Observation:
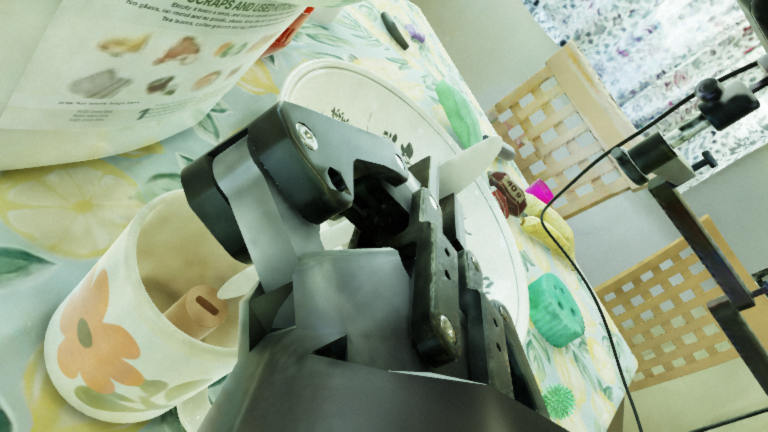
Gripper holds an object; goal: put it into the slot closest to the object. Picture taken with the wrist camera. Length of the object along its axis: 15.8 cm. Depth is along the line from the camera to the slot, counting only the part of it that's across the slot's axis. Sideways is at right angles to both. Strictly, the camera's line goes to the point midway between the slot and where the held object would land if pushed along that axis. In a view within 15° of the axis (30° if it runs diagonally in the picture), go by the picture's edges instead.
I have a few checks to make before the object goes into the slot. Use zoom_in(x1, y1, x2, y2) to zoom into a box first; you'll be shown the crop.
zoom_in(180, 240, 280, 340)
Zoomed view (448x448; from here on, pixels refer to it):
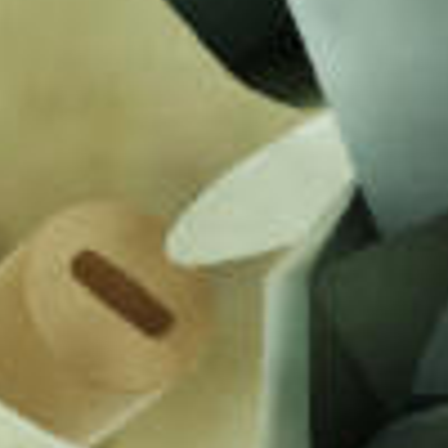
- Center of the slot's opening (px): (122, 294)
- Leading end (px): (170, 254)
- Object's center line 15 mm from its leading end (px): (263, 206)
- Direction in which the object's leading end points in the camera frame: [-0.81, 0.42, 0.41]
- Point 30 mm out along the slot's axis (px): (263, 177)
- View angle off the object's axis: 45°
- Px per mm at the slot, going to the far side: 7.5
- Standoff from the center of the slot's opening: 10.2 mm
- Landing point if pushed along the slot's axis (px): (124, 292)

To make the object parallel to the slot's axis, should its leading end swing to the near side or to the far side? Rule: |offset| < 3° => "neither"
Far side

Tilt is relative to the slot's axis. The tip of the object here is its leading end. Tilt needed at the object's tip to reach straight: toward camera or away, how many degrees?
Away, 5°

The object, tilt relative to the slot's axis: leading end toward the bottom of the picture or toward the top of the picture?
Up

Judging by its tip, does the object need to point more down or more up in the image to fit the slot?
down
